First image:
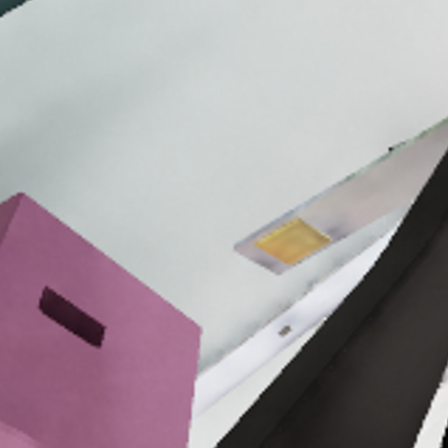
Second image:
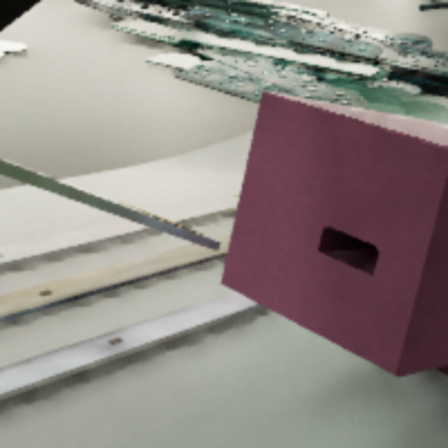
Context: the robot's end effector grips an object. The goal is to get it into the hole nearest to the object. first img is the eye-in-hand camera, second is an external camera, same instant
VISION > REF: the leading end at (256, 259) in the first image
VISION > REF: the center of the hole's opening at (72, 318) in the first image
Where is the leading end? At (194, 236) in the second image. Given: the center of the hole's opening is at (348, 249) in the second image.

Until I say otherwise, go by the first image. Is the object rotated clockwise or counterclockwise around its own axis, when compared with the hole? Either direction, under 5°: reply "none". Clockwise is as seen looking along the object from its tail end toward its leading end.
none
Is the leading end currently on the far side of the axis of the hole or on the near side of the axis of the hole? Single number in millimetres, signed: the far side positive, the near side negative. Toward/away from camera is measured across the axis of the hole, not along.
4.8
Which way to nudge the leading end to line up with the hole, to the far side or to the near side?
Near side
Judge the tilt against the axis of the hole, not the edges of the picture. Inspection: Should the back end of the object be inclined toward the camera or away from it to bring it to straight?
The back end should be inclined 21° away from the camera.
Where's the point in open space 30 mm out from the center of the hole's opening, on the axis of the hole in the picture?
(256, 211)
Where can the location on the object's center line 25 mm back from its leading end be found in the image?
(374, 191)
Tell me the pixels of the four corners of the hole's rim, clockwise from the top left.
(45, 285), (106, 326), (100, 351), (36, 309)
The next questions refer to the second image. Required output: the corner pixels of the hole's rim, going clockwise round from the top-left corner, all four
(324, 224), (380, 247), (373, 275), (317, 251)
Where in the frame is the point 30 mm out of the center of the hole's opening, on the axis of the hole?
(199, 254)
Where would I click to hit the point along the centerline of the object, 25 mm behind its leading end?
(73, 192)
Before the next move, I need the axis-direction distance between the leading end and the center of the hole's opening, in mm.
24.4 mm
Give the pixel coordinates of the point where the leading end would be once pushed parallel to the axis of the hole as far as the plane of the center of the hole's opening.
(311, 235)
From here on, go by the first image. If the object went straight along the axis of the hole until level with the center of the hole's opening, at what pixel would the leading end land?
(113, 344)
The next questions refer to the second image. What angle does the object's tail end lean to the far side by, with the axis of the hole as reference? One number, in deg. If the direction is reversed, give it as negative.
-18
